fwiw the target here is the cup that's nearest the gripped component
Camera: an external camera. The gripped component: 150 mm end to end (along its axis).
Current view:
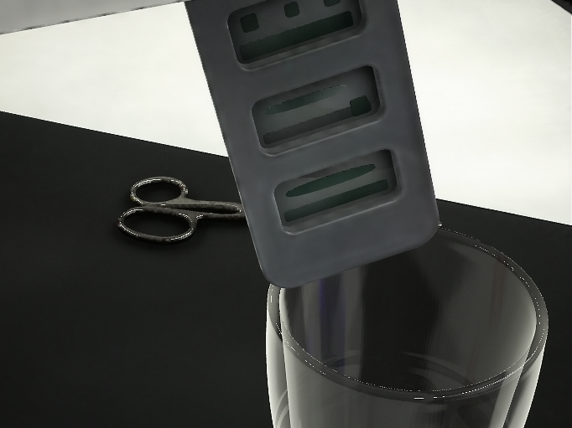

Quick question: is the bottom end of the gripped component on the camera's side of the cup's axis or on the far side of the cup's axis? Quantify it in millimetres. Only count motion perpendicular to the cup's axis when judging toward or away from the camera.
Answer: camera's side, 3.6 mm
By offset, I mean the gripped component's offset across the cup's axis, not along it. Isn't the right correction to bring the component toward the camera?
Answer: No
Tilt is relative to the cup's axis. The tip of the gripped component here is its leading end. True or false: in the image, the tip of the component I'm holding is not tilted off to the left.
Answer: True
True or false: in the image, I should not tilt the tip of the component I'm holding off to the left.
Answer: False
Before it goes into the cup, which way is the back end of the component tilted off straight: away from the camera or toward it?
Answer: The back end is tilted 2.0° away from the camera.
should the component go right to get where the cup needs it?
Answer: yes
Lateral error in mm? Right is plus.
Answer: -15.0 mm
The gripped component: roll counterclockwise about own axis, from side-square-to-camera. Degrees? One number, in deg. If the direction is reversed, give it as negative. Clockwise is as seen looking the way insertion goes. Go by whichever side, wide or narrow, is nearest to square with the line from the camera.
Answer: 9.1
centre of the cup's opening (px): (407, 302)
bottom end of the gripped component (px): (355, 264)
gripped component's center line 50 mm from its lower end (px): (316, 102)
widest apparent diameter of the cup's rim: 259 px
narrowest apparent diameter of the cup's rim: 160 px
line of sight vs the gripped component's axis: 56.4°
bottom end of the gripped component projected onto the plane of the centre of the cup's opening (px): (352, 306)
